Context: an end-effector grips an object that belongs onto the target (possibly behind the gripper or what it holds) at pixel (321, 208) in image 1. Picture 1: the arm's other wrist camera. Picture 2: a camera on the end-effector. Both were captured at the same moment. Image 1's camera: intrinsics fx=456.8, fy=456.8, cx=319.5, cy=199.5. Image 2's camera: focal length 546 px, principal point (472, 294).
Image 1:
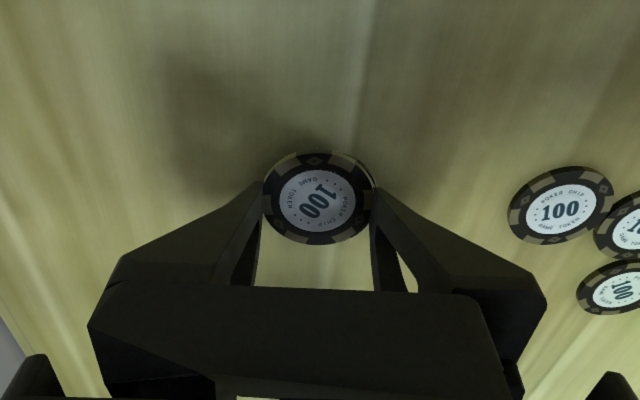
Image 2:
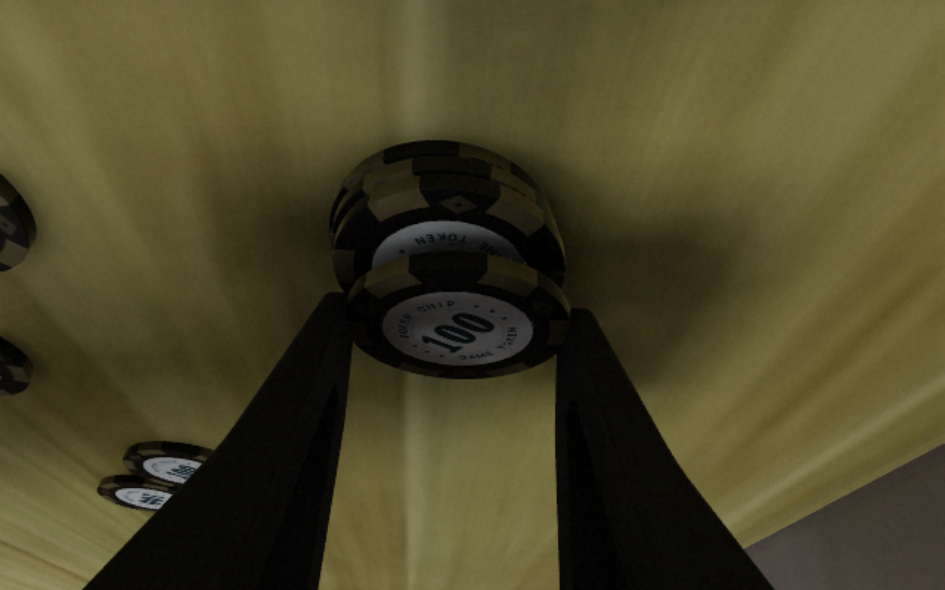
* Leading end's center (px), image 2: (458, 317)
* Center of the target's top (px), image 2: (449, 276)
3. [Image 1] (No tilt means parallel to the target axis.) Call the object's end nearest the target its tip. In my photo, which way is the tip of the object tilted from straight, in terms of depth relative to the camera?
Away from the camera
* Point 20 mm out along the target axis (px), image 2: (441, 377)
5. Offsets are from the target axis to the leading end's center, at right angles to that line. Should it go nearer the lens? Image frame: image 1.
No
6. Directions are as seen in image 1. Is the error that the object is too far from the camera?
No
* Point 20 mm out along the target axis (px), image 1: (322, 247)
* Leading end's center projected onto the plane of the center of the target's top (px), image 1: (317, 192)
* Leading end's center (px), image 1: (317, 197)
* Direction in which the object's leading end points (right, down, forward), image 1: [-0.01, -0.58, 0.81]
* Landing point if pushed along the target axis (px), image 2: (459, 304)
